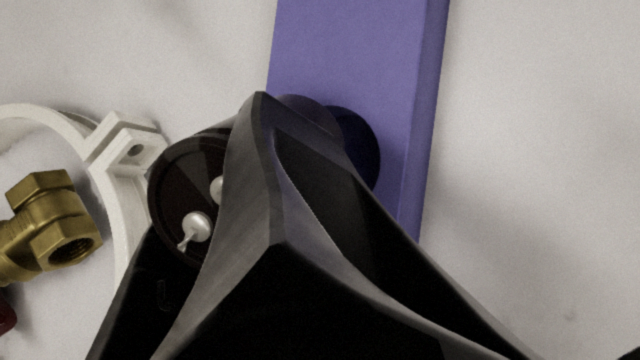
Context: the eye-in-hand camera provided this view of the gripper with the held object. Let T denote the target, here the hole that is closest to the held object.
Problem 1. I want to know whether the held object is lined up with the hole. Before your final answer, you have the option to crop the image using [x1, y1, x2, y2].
[120, 0, 470, 350]
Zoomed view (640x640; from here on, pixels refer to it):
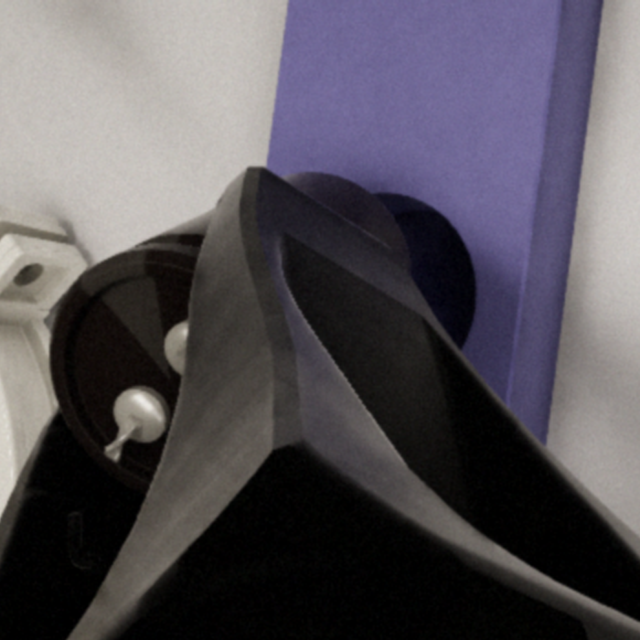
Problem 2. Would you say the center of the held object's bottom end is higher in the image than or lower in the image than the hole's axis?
higher
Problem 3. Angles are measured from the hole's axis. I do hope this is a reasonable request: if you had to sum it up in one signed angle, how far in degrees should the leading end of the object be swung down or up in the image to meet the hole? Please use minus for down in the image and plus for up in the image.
-19.2°
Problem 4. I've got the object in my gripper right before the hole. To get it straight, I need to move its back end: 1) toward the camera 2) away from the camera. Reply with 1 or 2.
2
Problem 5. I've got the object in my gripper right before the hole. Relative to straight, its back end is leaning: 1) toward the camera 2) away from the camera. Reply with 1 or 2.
1
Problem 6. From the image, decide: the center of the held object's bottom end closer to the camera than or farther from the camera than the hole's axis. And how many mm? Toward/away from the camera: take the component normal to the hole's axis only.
farther, 5.3 mm
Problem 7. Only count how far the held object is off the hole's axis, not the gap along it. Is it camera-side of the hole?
No.
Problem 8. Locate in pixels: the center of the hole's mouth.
[376, 297]
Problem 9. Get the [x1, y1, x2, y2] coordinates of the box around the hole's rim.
[284, 193, 475, 402]
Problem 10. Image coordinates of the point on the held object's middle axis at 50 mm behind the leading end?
[160, 387]
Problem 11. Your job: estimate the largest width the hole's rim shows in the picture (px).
211 px
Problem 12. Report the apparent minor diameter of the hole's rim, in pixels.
190 px
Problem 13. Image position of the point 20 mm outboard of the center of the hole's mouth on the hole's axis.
[315, 282]
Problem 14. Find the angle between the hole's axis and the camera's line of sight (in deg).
24.9 degrees
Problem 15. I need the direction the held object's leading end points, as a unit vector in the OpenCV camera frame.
[0.29, -0.30, 0.91]
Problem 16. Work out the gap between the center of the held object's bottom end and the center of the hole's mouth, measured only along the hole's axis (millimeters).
10.1 mm
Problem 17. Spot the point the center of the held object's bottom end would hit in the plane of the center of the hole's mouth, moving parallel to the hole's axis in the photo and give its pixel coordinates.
[350, 274]
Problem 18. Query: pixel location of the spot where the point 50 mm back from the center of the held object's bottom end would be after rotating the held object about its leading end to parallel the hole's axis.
[97, 206]
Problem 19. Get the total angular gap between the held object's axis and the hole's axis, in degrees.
22.8 degrees
